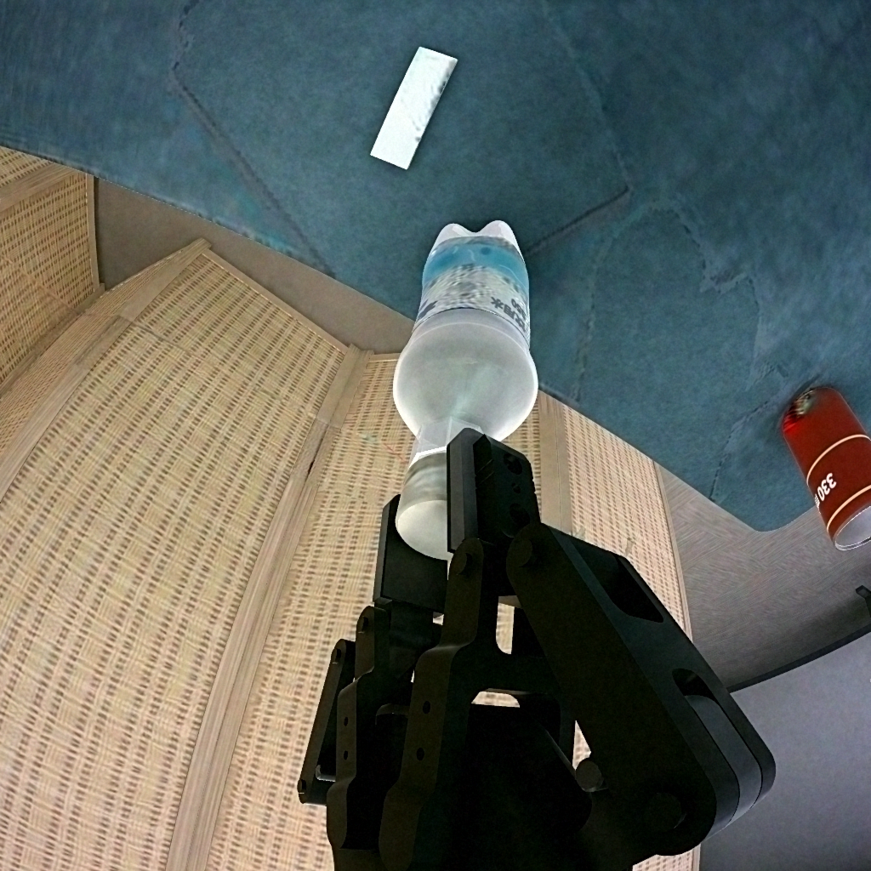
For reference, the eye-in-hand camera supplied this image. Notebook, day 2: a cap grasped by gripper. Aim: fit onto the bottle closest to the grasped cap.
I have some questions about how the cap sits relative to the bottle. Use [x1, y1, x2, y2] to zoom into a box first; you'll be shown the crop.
[410, 420, 560, 570]
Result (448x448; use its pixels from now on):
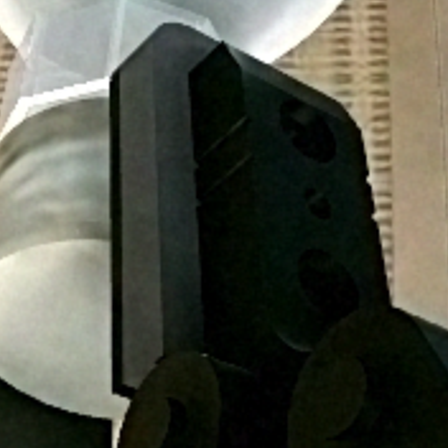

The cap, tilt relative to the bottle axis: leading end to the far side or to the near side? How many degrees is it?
4° to the far side

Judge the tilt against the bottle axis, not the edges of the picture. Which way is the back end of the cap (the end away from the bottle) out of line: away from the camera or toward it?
Toward it

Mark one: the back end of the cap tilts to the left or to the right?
left

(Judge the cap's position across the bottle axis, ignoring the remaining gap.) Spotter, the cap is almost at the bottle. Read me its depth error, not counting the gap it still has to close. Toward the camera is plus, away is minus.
-1 mm
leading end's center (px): (130, 208)
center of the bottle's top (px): (112, 163)
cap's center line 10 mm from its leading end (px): (119, 282)
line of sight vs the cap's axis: 48°
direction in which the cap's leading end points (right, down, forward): [0.14, -0.65, 0.75]
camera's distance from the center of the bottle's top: 13.9 cm
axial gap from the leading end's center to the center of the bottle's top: 5 mm
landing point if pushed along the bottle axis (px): (135, 171)
